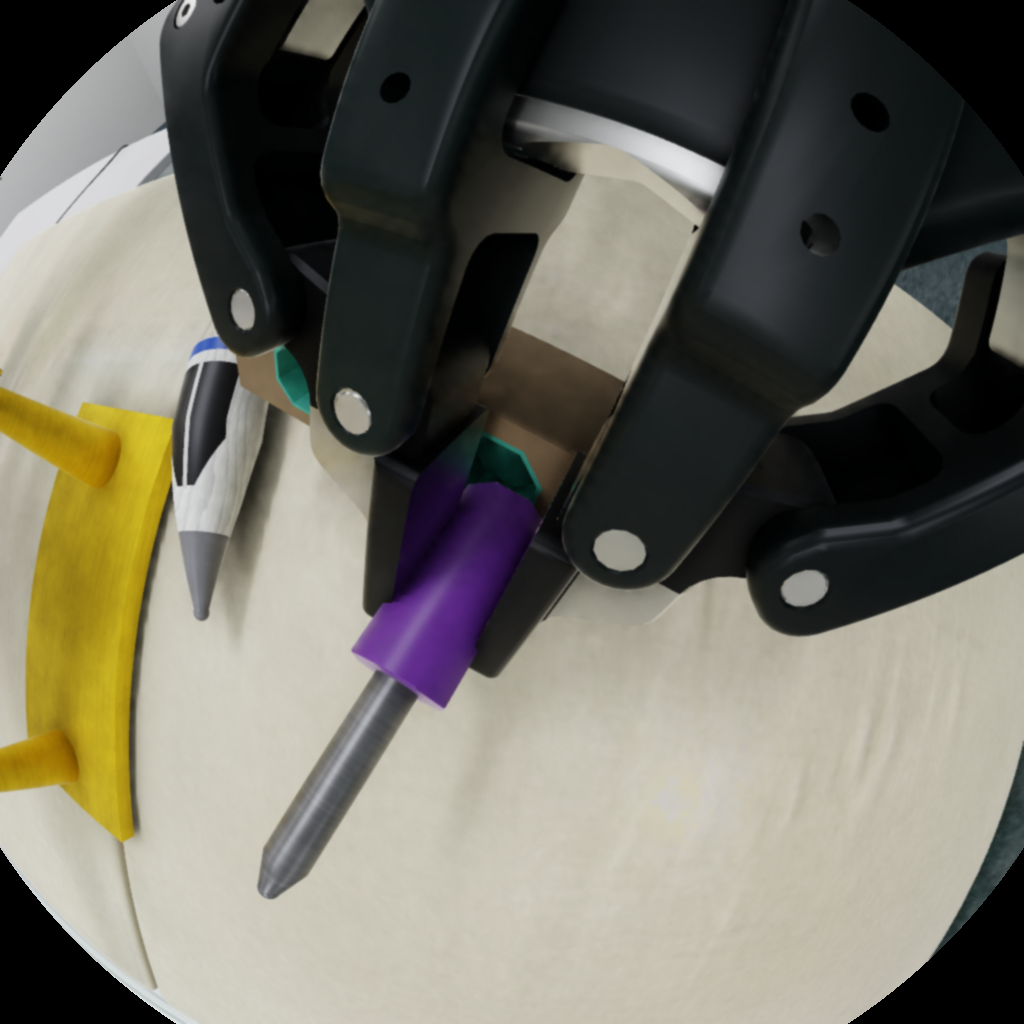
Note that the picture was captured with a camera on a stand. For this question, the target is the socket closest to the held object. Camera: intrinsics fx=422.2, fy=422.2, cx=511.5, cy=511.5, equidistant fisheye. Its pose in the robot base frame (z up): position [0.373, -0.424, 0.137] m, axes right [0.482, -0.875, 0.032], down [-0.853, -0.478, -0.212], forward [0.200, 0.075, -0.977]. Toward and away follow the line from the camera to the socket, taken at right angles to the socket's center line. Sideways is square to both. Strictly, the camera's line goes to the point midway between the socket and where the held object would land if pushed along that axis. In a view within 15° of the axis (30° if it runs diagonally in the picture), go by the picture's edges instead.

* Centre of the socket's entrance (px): (490, 478)
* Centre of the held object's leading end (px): (504, 514)
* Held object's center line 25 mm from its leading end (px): (437, 620)
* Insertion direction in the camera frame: [0.40, -0.63, 0.66]
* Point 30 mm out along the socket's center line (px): (406, 591)
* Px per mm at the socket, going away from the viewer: 3.5
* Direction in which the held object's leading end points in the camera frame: [0.44, -0.71, 0.54]
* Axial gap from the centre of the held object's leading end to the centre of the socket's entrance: 4.0 mm
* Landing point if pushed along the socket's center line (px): (512, 501)
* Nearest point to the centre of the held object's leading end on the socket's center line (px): (481, 490)
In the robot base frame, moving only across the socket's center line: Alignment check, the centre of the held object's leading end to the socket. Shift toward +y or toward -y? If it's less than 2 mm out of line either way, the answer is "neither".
+y
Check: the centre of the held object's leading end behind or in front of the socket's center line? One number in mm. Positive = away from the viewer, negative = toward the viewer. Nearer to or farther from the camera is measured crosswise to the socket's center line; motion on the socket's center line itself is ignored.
1.8
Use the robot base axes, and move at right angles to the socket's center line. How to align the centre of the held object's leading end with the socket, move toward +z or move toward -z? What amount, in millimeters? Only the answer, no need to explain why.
2.5 mm +z
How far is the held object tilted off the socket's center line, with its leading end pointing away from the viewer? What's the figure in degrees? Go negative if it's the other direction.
-8
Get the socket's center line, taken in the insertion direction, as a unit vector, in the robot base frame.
[0.87, 0.00, -0.50]
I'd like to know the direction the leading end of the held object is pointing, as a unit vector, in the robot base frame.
[0.93, -0.01, -0.37]
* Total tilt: 8°
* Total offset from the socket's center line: 6.5 mm
